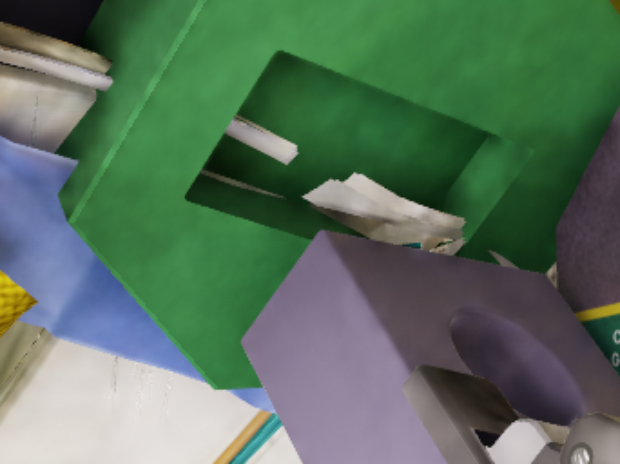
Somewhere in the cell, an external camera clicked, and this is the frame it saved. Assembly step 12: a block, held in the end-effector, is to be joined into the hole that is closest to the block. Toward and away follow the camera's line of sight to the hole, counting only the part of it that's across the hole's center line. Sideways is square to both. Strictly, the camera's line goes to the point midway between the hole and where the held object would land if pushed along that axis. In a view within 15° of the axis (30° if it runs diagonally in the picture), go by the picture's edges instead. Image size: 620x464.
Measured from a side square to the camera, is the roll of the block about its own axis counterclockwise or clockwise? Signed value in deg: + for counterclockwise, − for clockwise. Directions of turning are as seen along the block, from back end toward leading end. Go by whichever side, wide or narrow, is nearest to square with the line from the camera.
33

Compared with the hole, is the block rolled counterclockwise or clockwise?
counterclockwise

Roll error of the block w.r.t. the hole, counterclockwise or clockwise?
counterclockwise

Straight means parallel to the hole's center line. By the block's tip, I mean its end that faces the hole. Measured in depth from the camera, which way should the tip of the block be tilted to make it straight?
Away from the camera

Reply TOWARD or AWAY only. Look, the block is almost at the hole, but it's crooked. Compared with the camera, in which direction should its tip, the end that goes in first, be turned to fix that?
AWAY

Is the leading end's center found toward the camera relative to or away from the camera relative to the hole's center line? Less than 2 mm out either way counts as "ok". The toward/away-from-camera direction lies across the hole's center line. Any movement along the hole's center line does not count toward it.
away

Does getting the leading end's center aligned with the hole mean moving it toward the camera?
yes

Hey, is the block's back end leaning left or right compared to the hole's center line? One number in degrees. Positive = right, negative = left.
0

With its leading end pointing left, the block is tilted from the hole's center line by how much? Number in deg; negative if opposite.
0

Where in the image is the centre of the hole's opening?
(364, 174)

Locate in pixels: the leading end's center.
(397, 306)

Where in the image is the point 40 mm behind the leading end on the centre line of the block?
(475, 432)

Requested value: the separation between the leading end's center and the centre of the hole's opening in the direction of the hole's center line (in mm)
18 mm

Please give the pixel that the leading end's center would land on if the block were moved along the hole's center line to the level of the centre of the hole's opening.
(370, 260)
